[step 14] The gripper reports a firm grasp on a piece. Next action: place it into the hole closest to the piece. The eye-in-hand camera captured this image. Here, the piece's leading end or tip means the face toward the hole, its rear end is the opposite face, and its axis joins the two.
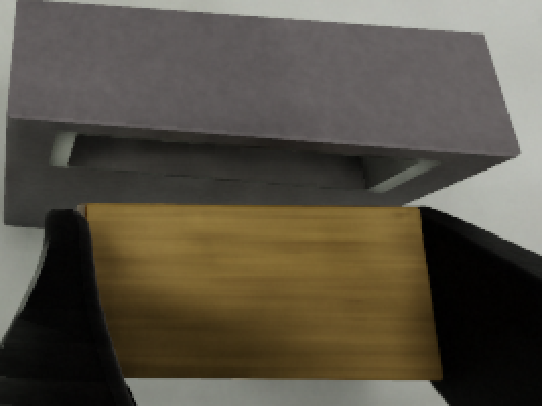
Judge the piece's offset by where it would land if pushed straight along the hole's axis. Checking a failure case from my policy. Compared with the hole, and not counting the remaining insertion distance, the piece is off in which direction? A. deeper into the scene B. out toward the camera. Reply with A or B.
B
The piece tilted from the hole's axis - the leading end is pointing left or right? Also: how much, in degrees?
0.9° right
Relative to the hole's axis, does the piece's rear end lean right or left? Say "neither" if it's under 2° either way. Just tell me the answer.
neither
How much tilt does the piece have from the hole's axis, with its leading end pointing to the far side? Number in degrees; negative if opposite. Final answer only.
-14.2
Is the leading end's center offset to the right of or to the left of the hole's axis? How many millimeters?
0.6 mm right
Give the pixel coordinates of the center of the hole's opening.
[231, 163]
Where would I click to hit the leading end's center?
[238, 205]
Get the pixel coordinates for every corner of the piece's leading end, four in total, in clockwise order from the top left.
[76, 203], [85, 203], [421, 206], [371, 206]
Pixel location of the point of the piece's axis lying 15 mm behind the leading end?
[244, 291]
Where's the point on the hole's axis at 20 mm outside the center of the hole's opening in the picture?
[240, 272]
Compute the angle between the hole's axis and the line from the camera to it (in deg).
71.7
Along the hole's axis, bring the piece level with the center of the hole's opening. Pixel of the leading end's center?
[234, 160]
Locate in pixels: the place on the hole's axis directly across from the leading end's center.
[235, 207]
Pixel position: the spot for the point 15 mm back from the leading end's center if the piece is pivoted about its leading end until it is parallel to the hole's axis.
[245, 291]
